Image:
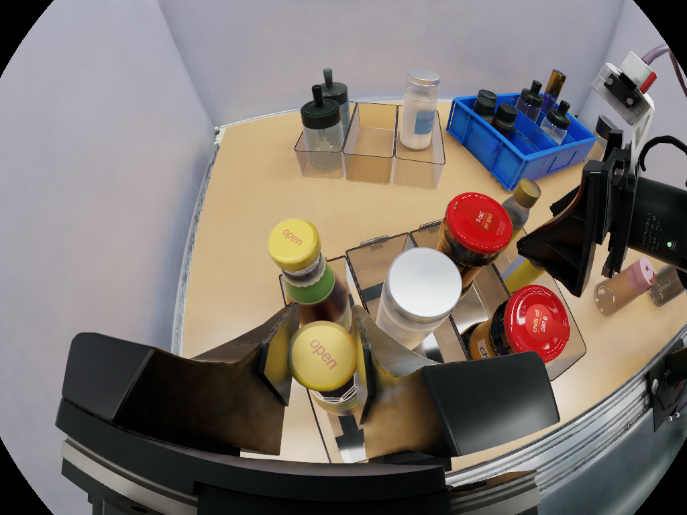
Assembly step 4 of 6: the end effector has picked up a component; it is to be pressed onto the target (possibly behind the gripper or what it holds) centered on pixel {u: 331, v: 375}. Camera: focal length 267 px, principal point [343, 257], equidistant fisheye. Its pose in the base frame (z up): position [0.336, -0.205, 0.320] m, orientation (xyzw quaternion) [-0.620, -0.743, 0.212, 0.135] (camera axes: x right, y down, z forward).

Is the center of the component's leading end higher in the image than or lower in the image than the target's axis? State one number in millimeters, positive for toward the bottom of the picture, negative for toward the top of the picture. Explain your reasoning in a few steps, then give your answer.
Leading end at [323, 358], target at [331, 375]
Gap along the axis ≈ 2.3 mm
Pushed straight on, it lands at [323, 359]
Its miss has a component of 16.2 px toward the top of the picture
Scale that way ≈ 1.98 px/mm
Offset = 16.2 / 1.98 = 8.2 mm
So: -8.2

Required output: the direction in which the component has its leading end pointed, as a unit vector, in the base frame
[0.03, -0.09, -1.00]

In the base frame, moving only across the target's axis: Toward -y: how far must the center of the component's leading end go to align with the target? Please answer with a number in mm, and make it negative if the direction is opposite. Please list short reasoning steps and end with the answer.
Move to the right ≈ 3.7 mm, along [-0.20, 0.98, 0.00]
Move toward the bottom of the picture ≈ 8.2 mm, along [0.98, 0.20, 0.00]
y: 3.7 × 0.98 + 8.2 × 0.2 = 5.3 mm
So: -5.3

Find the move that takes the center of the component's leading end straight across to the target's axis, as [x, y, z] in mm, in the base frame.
[7.3, 5.2, 0.0]

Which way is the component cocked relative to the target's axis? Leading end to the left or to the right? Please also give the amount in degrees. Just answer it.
left, 5 degrees

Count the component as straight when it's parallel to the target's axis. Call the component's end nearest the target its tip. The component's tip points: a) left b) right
a

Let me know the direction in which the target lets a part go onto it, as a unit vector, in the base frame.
[0.00, 0.00, -1.00]

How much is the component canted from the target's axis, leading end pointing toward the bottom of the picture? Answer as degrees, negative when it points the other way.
1

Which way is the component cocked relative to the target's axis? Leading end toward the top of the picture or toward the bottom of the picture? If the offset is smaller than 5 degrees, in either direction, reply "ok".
ok

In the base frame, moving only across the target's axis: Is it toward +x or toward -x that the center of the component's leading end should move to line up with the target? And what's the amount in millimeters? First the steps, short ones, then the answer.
Move to the right ≈ 3.7 mm, along [-0.20, 0.98, 0.00]
Move toward the bottom of the picture ≈ 8.2 mm, along [0.98, 0.20, 0.00]
x: 3.7 × -0.2 + 8.2 × 0.98 = 7.3 mm
So: +x, 7.3 mm
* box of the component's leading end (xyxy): [289, 326, 357, 392]
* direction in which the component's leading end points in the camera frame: [-0.03, 0.49, 0.87]
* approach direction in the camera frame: [0.06, 0.48, 0.87]
